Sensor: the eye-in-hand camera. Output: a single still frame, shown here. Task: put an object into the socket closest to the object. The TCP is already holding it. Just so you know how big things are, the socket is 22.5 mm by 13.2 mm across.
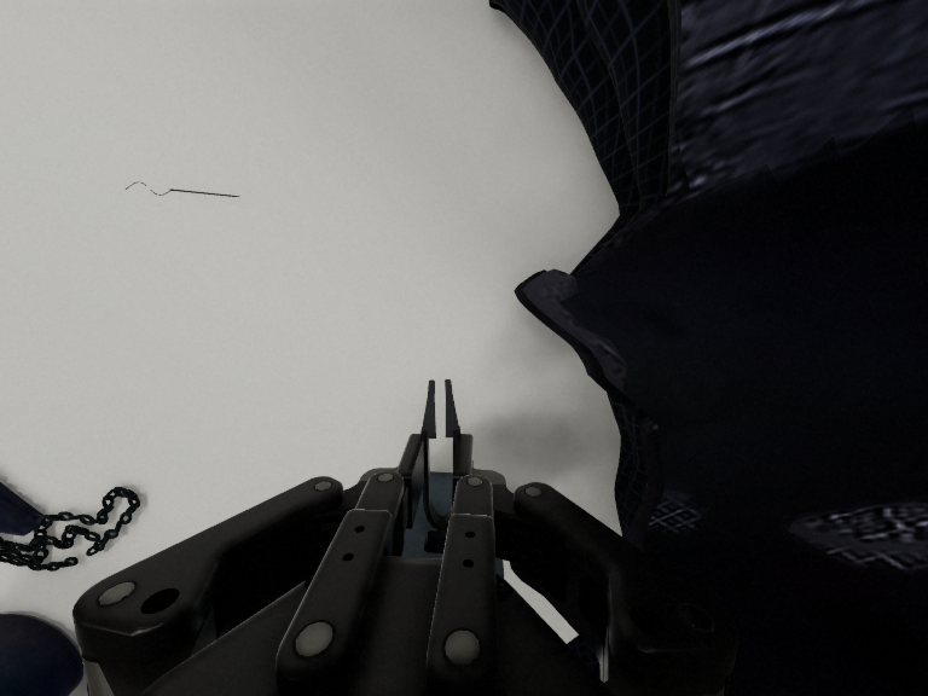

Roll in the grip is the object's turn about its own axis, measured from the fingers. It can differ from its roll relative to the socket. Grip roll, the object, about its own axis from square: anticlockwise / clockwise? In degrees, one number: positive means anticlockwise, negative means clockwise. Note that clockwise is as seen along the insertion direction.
1
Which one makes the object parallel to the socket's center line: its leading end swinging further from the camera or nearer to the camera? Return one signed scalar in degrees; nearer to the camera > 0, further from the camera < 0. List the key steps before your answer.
If it were straight, the object would be seen about 49° from end-on
It's seen about 45° from end-on
Its rear end leans 49 - 45 = 4° nearer to the camera, so its leading end points further from the camera
=> 4
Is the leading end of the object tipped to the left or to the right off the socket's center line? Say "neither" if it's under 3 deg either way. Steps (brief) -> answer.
Leading end at (442,525)
50 mm back along its center line: (440,436)
If it were straight, that would be at (444,432)
The difference has a component of 3.2 px to the left
At about 2.25 px/mm, that's 3.2 / 2.25 = 1.4 mm
Its rear end leans asin(1.4 / 50) = 2° that way, so its leading end points to the right
=> neither
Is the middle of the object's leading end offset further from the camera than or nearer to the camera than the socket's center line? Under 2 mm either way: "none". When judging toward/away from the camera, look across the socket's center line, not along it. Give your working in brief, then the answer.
Leading end at (442,525), socket at (448,542)
Gap along the axis ≈ 2.6 mm
Pushed straight in, it lands at (442,530)
Its miss has a component of 12.1 px further from the camera
Scale that way ≈ 1.61 px/mm
Offset = 12.1 / 1.61 = 7.5 mm
=> Further
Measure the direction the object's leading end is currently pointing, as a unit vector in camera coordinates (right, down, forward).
[-0.01, 0.95, 0.32]
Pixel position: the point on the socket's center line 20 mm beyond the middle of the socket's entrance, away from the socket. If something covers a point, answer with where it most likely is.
(449,505)
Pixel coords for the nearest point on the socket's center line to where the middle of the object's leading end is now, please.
(449,537)
